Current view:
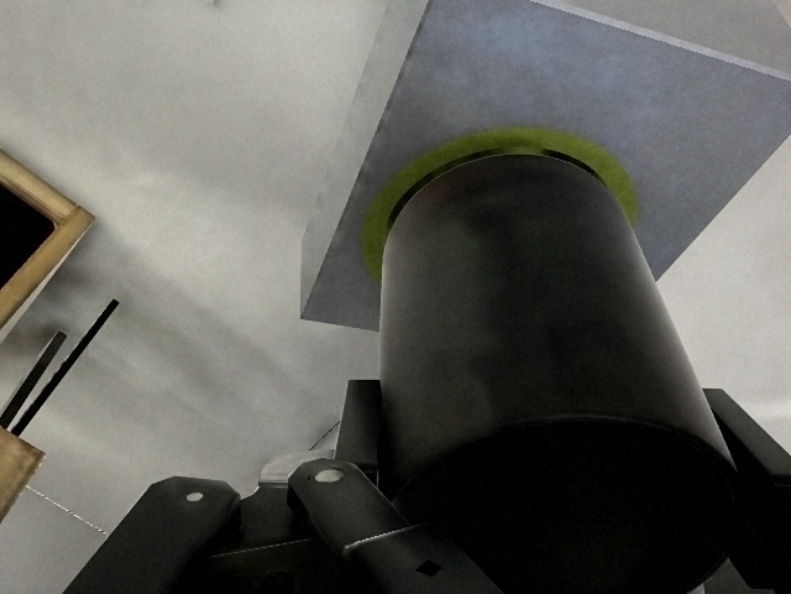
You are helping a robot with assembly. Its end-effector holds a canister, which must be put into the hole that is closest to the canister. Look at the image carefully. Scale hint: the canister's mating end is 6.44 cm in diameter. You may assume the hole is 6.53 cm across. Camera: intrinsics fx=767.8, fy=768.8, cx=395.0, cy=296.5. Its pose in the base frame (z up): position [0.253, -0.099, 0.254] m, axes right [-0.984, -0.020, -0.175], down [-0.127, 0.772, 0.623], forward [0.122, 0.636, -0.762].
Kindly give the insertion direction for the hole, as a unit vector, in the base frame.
[0.24, -0.19, -0.95]
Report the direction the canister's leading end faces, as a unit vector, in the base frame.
[0.17, 0.01, -0.99]
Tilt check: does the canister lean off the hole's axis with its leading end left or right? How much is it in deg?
Right, 1 deg
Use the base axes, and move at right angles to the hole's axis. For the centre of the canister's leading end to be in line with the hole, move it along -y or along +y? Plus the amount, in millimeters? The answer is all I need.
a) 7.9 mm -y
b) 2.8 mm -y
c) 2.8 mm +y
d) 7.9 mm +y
d
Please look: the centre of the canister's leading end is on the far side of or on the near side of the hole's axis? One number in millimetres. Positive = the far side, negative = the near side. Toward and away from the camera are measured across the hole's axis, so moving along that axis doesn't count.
-8.2
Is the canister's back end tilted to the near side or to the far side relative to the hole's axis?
Near side
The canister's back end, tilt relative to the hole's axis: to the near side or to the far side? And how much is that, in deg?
Near side, 12 deg
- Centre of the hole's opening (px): (498, 238)
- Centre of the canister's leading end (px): (505, 260)
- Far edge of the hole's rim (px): (512, 308)
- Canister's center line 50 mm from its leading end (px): (531, 401)
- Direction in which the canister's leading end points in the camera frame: [0.00, -0.63, 0.78]
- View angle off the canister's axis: 37 deg
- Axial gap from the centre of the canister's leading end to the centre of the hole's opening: 15.4 mm
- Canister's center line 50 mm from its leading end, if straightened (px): (540, 430)
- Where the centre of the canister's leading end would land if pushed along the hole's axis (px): (496, 218)
